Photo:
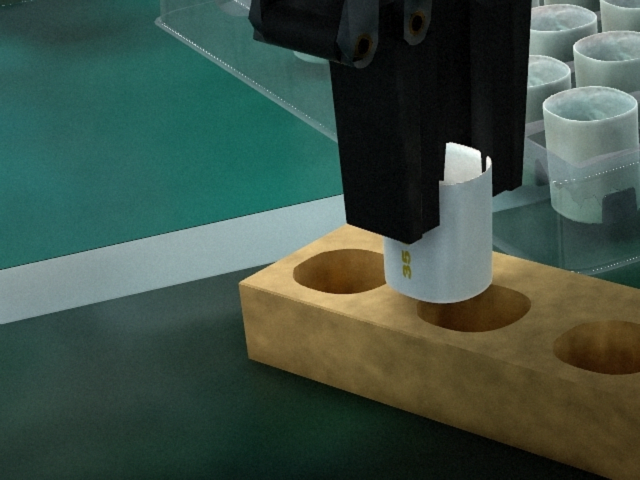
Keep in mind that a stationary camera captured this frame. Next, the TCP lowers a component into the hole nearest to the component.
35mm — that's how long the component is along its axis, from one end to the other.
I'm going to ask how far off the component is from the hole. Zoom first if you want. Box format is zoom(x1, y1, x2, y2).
zoom(290, 100, 580, 390)
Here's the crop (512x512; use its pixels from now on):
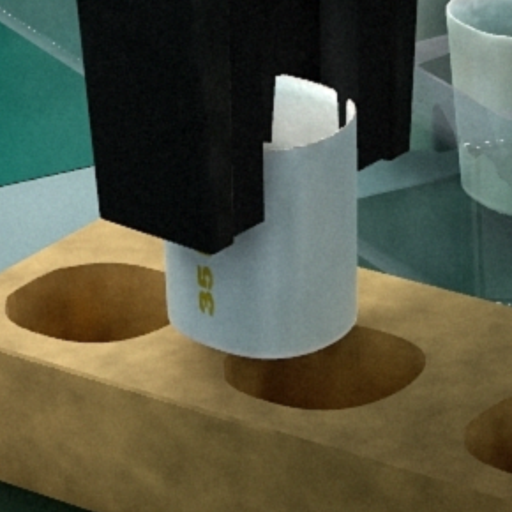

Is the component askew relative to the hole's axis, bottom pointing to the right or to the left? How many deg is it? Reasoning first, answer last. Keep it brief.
Bottom at [260, 318]
10 mm back along its center line: [258, 261]
If it were straight, that would be at [255, 260]
The difference has a component of 3.5 px to the right
At about 6.51 px/mm, that's 3.5 / 6.51 = 0.5 mm
Its rear end leans asin(0.5 / 10) = 3° that way, so its bottom points to the left
Answer: 3° left

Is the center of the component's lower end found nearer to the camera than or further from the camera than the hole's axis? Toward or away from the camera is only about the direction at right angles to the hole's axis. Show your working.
Bottom at [260, 318], hole at [322, 364]
Gap along the axis ≈ 7.0 mm
Pushed straight in, it lands at [264, 359]
Its miss has a component of 10.2 px further from the camera
Scale that way ≈ 2.82 px/mm
Offset = 10.2 / 2.82 = 3.6 mm
Answer: Further

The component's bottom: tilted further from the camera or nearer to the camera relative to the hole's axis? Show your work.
If it were straight, the component would be seen about 65° from end-on
It's seen about 63° from end-on
Its rear end leans 65 - 63 = 2° nearer to the camera, so its bottom points further from the camera
Answer: Further

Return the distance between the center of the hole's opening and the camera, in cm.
57.5 cm
